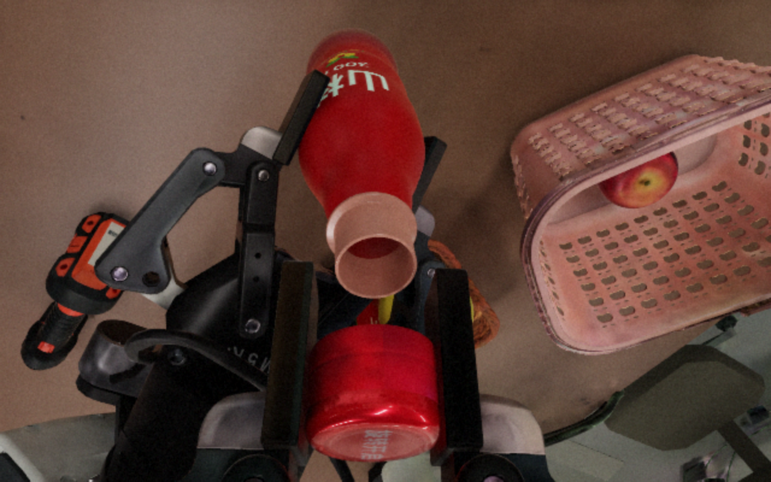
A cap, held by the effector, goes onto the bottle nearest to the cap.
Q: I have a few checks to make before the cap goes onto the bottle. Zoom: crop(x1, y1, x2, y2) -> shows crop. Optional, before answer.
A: crop(210, 150, 540, 480)
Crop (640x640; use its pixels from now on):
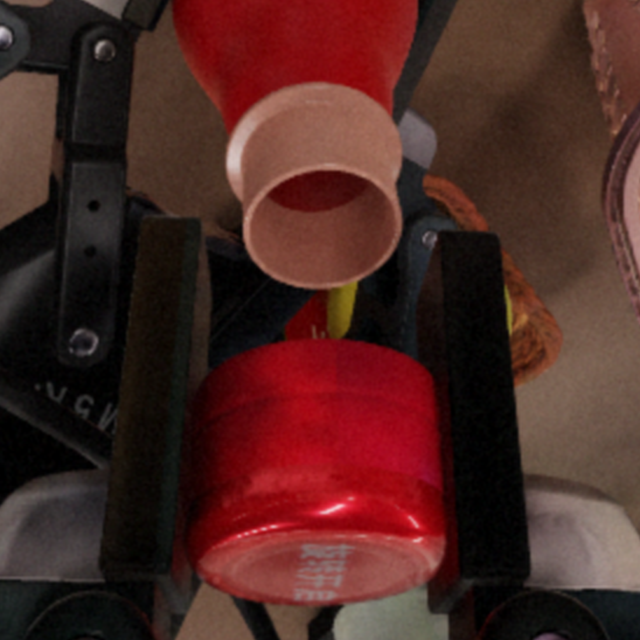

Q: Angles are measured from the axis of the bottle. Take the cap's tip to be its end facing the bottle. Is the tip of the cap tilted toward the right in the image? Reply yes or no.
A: yes

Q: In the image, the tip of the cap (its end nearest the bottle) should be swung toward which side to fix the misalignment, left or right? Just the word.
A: left

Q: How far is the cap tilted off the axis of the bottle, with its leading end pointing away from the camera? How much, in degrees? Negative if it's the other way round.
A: -14

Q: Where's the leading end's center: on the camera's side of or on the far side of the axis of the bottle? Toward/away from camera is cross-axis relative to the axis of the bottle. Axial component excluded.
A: camera's side

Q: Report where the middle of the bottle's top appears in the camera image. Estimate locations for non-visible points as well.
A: (323, 230)

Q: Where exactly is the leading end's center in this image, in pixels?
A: (318, 399)

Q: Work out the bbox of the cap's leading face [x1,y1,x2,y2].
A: [194, 336, 441, 451]

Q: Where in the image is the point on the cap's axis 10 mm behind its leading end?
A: (319, 484)

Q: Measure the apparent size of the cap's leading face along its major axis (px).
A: 247

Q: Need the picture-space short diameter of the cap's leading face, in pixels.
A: 114

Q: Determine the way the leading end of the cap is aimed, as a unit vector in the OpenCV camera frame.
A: [-0.03, -0.77, 0.64]

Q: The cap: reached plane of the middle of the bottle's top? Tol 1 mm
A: no

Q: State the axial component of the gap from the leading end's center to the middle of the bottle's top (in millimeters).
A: 35

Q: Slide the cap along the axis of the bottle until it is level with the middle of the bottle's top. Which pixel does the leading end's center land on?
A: (303, 209)

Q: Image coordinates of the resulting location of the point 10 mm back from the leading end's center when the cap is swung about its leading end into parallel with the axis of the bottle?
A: (324, 472)
